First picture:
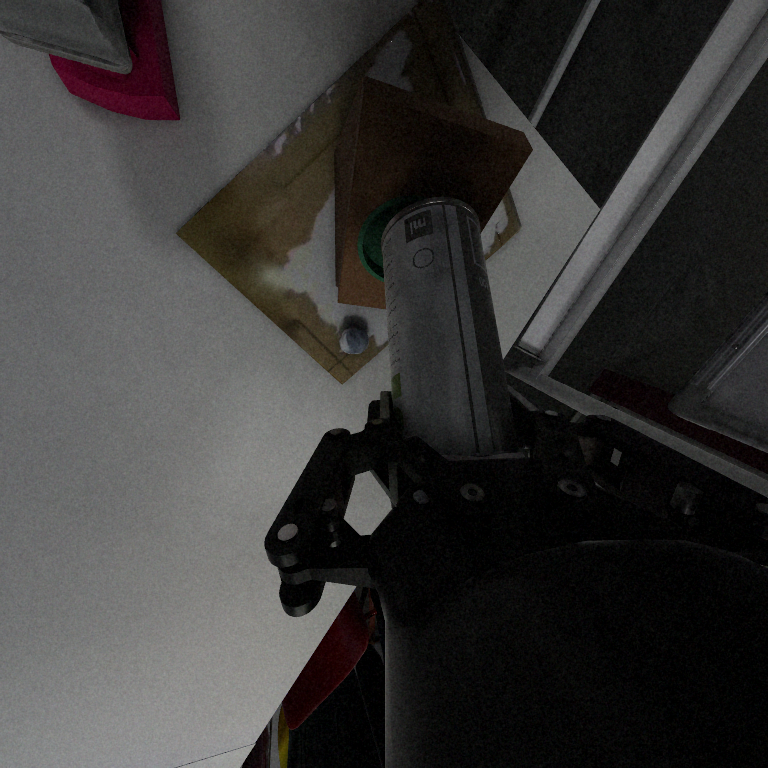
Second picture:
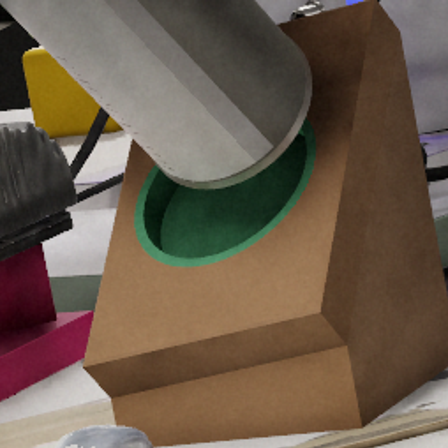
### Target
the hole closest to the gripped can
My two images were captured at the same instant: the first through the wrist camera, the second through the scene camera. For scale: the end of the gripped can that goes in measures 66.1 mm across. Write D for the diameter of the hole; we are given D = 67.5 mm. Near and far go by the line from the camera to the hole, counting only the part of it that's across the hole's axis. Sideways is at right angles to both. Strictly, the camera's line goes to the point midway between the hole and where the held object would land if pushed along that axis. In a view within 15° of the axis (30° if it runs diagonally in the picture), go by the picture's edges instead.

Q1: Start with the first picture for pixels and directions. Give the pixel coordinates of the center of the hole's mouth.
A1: (406, 248)
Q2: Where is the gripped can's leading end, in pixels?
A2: (428, 242)
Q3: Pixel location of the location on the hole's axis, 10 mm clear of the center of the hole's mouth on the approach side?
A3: (407, 257)
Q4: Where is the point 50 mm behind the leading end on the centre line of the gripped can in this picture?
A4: (436, 307)
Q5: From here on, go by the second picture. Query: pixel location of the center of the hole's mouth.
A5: (224, 182)
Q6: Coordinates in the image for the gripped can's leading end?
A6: (229, 108)
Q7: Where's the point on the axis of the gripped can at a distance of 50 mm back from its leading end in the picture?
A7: (163, 37)
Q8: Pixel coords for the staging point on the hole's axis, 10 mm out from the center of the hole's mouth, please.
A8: (210, 165)
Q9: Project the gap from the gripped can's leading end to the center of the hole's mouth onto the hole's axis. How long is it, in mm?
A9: 16.7 mm
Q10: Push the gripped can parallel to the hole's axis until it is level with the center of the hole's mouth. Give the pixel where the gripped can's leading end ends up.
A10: (252, 136)
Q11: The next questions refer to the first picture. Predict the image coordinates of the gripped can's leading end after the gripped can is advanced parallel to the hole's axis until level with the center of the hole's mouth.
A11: (426, 226)
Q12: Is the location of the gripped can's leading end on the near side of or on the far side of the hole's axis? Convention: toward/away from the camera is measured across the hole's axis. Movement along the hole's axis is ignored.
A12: Near side
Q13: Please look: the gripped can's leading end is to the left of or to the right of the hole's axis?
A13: Right
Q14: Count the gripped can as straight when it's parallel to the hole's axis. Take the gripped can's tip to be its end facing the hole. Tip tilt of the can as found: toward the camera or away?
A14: As found, the tip is tilted 10° toward the camera.
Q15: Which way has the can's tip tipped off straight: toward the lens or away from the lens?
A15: Toward the lens, by 10°.
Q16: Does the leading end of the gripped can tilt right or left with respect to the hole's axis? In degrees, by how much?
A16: Right, 2 degrees
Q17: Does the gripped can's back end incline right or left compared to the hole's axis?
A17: Left
